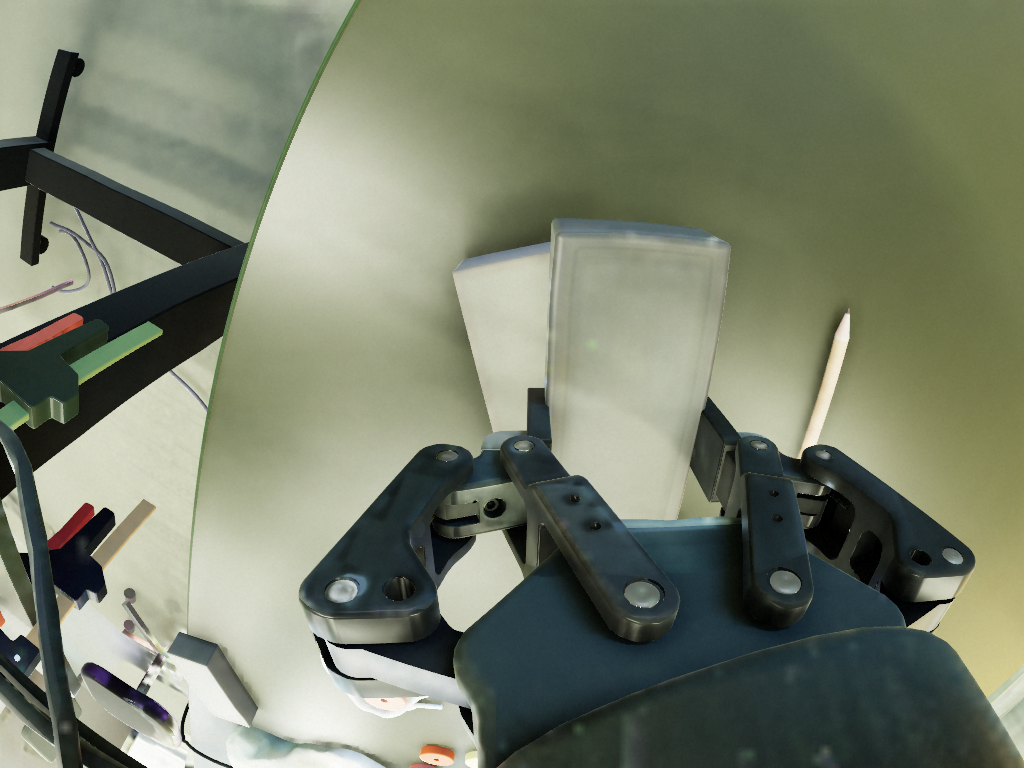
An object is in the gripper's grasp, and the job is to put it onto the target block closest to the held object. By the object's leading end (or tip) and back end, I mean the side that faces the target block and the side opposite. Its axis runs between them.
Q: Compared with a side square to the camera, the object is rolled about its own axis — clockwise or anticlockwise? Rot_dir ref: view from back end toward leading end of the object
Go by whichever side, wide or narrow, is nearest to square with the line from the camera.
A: Clockwise
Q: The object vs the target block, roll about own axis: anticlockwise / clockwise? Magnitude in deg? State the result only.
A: 13° clockwise
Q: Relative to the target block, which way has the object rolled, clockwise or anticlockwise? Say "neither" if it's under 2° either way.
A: Clockwise
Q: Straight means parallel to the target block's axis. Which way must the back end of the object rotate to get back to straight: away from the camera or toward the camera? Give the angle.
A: Toward the camera, 2°
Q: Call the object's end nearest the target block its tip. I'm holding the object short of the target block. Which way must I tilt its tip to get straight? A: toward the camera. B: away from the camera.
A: B
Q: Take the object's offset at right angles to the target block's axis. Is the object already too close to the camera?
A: Yes
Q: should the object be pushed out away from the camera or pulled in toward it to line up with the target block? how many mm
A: pushed out away from the camera, 11.1 mm
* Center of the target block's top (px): x=543, y=403
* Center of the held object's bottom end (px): x=611, y=394
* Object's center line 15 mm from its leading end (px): x=617, y=414
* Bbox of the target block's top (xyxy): [451, 248, 614, 521]
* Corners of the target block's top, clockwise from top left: x=451, y=272, x=577, y=248, x=614, y=506, x=515, y=521
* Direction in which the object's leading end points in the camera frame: [0.04, -0.44, 0.90]
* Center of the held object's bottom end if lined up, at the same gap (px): x=544, y=431
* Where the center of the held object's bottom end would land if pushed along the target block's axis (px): x=603, y=368
